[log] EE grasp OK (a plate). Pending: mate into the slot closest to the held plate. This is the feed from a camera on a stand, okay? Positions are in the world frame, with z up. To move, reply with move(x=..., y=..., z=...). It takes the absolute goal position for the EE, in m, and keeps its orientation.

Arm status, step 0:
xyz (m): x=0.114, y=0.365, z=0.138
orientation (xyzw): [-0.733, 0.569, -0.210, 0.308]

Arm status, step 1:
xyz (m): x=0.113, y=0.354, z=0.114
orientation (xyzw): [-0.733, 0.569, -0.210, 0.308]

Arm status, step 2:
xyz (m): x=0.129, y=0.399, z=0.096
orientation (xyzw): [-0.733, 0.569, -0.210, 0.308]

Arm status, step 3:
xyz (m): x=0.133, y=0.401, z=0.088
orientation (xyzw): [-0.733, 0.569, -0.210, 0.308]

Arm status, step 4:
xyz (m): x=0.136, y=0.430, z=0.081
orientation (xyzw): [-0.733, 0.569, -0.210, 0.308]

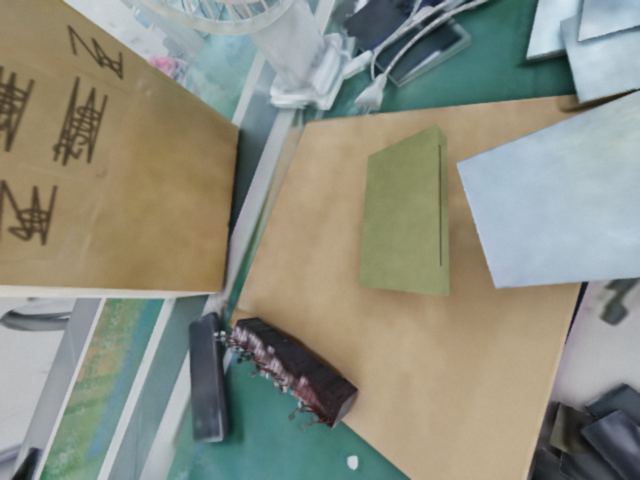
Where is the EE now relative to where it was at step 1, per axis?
x=0.023, y=0.076, z=-0.033
